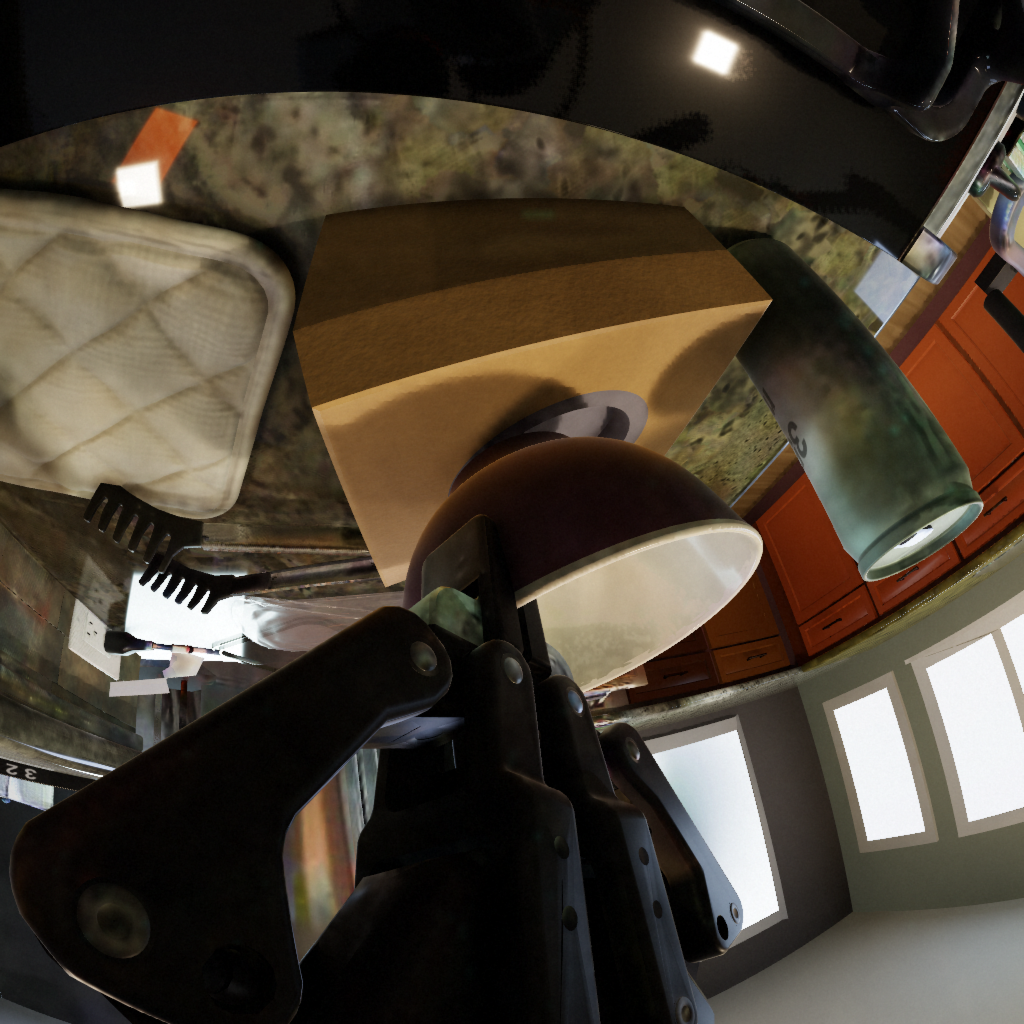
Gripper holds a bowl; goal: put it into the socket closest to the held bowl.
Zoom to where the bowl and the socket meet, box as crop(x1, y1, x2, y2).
crop(210, 240, 740, 770)
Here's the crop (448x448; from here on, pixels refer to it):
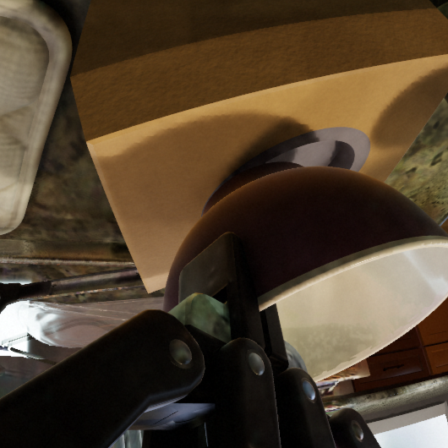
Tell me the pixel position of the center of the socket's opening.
[289, 188]
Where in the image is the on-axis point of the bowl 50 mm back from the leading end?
[310, 309]
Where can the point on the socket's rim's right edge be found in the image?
[354, 154]
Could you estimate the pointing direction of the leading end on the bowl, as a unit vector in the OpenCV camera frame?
[-0.35, -0.76, 0.54]
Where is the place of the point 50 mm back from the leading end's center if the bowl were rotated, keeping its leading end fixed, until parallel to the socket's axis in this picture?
[313, 314]
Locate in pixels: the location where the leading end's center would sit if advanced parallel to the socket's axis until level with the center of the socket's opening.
[252, 189]
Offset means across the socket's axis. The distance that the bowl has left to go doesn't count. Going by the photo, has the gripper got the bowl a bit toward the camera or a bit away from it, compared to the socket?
A bit toward the camera, 17.4 mm.
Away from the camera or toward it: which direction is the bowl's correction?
Away from the camera.
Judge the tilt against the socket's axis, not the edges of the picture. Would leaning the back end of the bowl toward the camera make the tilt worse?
Yes
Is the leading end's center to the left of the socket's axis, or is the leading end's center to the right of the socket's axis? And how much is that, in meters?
left, 0.0149 m
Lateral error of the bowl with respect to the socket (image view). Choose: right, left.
Left
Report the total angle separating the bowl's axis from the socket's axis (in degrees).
13°
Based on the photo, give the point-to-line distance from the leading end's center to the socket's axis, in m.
0.0229 m
